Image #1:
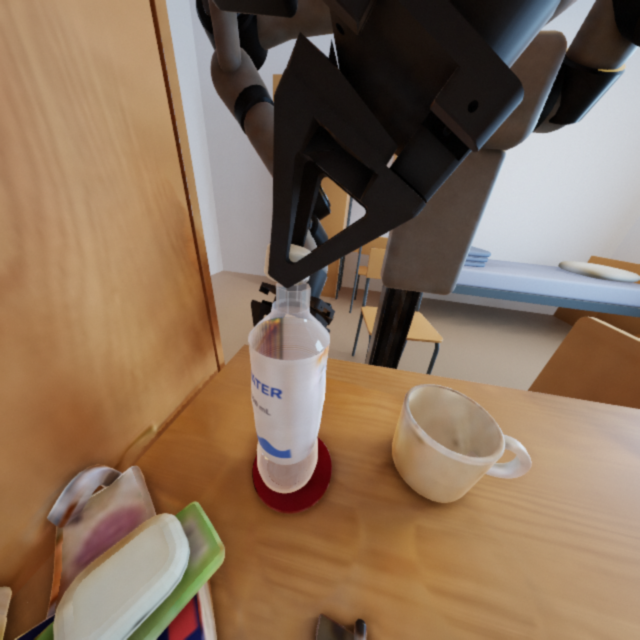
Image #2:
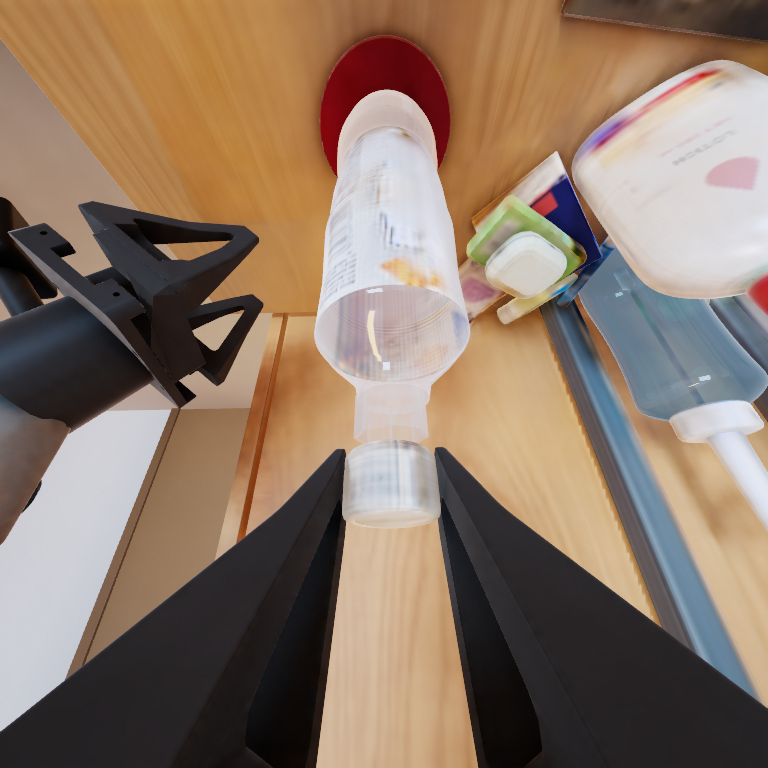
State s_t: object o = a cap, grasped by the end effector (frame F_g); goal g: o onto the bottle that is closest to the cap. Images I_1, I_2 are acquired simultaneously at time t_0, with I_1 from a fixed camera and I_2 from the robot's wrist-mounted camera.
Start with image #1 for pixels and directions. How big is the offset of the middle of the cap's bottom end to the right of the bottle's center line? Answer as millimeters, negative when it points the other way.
-4.4
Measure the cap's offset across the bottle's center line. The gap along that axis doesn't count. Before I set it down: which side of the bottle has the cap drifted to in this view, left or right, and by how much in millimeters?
Left, 4.4 millimeters
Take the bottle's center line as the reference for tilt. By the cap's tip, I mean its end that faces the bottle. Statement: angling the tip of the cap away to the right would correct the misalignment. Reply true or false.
true
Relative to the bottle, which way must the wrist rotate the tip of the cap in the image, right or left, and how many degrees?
Right, 8 degrees
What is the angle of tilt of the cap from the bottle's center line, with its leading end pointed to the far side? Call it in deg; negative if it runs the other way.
3
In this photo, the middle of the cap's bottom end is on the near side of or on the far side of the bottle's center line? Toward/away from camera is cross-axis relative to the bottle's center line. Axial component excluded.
Far side
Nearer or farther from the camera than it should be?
farther
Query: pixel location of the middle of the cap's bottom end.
(286, 277)
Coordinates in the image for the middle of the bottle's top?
(293, 285)
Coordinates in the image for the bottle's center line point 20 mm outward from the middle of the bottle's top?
(293, 255)
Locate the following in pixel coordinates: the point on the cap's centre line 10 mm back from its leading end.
(288, 262)
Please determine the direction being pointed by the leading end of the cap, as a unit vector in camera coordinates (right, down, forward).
[-0.22, 0.85, 0.48]
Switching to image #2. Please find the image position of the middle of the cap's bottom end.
(389, 456)
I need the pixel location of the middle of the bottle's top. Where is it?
(390, 437)
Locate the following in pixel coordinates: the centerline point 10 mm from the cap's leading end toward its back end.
(390, 487)
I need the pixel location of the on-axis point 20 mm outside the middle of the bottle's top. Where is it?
(392, 504)
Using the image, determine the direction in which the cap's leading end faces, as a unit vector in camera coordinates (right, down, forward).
[-0.01, -0.80, 0.60]
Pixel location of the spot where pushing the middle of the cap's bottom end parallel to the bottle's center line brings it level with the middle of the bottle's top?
(389, 442)
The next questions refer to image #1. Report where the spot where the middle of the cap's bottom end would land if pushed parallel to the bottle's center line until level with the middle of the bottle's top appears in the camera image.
(286, 284)
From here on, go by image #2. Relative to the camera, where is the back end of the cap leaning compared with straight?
Toward the camera
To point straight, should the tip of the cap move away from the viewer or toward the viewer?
toward
